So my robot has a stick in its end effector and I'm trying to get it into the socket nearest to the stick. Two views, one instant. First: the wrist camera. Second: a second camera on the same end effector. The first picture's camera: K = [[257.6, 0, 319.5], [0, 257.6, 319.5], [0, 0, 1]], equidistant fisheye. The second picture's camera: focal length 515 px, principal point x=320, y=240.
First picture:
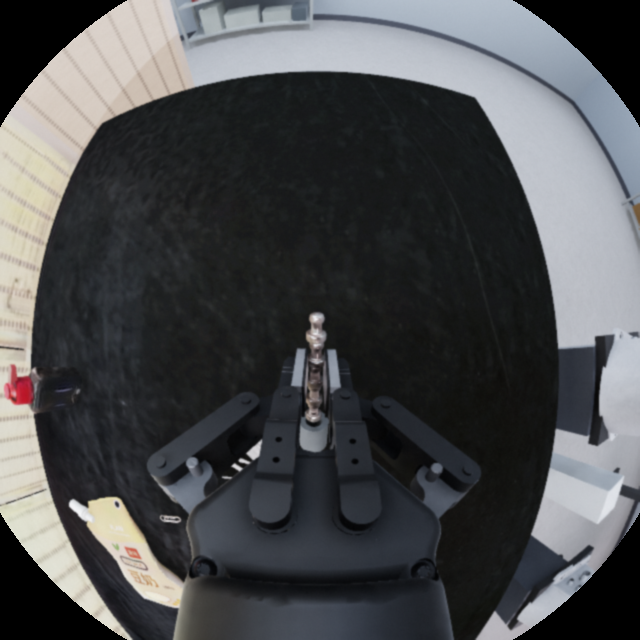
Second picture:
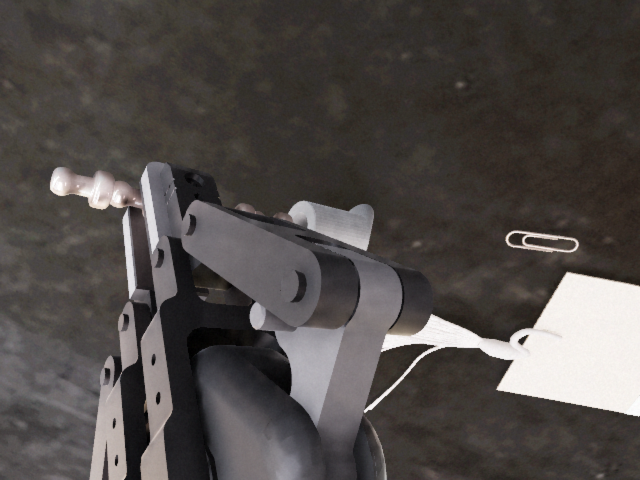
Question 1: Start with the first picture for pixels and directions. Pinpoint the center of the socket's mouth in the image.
x=313, y=420
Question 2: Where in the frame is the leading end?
x=313, y=417
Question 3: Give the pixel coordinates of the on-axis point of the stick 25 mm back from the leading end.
x=314, y=391
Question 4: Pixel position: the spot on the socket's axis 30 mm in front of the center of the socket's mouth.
x=314, y=391
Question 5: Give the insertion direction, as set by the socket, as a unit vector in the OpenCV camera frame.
[-0.03, 0.89, 0.45]
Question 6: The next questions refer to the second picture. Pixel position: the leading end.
x=286, y=229
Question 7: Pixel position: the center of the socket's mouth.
x=298, y=228
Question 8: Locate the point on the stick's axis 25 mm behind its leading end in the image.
x=228, y=216
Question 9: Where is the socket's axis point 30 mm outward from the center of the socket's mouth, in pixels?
x=229, y=213
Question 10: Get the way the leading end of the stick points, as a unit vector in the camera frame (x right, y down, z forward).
[0.80, 0.17, 0.57]
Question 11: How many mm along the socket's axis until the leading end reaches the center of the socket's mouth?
5.7 mm
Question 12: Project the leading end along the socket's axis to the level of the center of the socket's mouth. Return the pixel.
x=299, y=231
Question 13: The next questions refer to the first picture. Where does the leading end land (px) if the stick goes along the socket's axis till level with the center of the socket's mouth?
x=313, y=422
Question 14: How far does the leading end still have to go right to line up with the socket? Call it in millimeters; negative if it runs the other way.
0.3
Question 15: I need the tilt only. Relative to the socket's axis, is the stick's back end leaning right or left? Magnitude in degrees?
0.2° right
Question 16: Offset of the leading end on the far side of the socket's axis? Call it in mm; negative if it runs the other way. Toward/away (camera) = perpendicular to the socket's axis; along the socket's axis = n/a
-1.7
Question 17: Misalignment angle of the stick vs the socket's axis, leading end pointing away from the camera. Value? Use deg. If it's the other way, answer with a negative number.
-1.1
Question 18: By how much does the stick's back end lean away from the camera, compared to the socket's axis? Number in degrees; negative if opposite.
1.1
